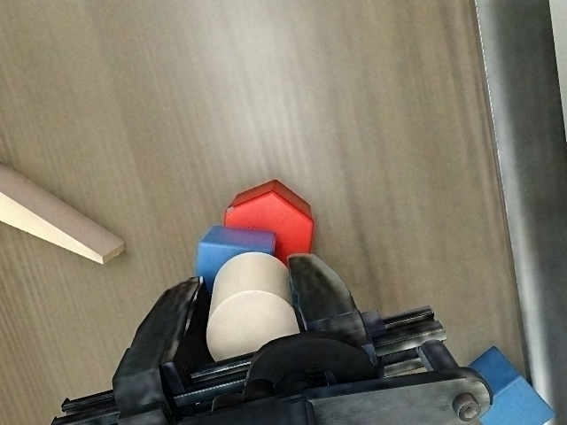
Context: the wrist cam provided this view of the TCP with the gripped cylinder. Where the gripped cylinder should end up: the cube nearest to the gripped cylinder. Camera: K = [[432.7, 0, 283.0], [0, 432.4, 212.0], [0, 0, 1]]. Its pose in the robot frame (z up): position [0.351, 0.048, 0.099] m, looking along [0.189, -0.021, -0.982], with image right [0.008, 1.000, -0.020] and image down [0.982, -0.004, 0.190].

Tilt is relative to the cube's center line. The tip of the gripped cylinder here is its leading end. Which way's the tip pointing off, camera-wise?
Toward the camera.
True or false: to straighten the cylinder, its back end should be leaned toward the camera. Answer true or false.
true
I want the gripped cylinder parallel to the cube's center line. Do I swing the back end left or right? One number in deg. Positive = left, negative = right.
+6.7
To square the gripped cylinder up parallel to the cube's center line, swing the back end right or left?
left
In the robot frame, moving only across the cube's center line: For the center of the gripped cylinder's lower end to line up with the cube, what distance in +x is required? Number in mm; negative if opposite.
-0.5
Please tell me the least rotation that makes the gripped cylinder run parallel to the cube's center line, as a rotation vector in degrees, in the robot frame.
[5, -7, 0]
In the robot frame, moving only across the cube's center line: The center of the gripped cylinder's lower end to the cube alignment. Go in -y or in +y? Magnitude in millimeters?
-y, 8.4 mm
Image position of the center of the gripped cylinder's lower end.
(253, 289)
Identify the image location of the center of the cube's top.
(231, 285)
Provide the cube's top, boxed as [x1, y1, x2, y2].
[190, 240, 274, 328]
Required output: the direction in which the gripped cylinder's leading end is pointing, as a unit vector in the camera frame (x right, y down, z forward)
[-0.06, -0.31, 0.95]
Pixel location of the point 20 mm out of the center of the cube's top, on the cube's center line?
(223, 306)
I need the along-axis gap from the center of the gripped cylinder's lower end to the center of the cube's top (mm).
3.3 mm
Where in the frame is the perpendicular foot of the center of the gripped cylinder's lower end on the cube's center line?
(230, 288)
